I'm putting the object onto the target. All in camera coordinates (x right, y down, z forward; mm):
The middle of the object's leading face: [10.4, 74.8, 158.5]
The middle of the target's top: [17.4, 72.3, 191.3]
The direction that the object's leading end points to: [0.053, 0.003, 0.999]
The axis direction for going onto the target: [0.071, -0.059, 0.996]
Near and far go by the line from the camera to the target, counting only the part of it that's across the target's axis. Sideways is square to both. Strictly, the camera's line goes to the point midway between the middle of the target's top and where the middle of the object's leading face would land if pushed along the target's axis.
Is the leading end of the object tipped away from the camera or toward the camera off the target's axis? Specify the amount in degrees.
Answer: 3.5° away
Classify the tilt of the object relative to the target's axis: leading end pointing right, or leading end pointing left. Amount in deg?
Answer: 1.1° left
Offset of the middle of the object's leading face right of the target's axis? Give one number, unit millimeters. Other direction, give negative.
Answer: -4.7
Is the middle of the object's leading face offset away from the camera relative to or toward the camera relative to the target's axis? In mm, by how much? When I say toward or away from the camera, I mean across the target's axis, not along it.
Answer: 0.4 mm away
